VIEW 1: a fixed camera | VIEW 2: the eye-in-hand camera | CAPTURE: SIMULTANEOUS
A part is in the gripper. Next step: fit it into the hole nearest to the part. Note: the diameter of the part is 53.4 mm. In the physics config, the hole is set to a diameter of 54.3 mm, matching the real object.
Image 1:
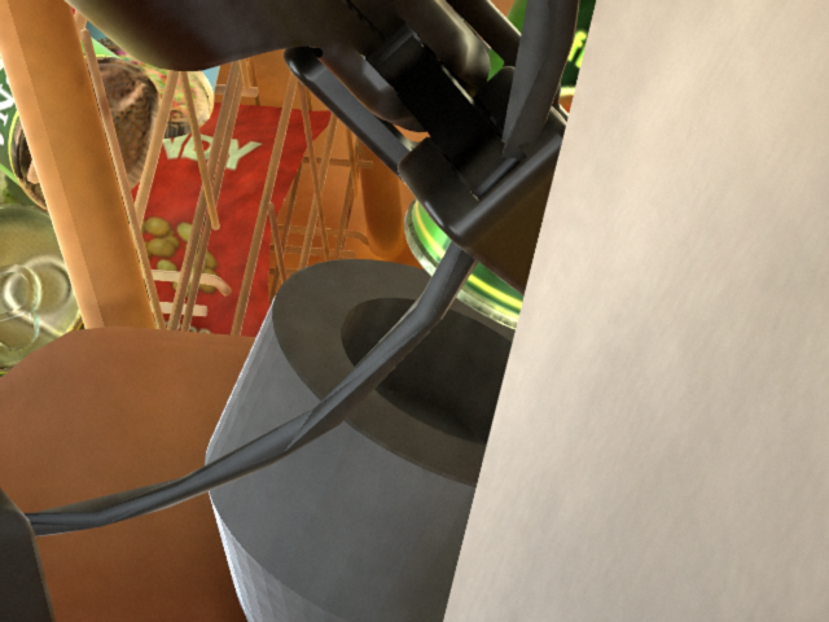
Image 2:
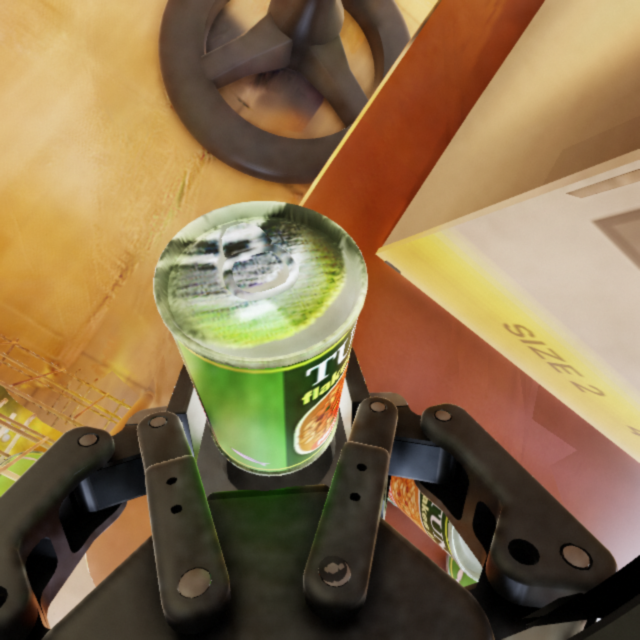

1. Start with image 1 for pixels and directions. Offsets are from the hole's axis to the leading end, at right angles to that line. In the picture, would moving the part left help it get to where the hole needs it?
Yes

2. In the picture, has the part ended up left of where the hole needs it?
No

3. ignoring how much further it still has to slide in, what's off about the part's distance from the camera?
it's too far

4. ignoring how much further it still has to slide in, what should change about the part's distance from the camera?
make it closer

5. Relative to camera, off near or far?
Far
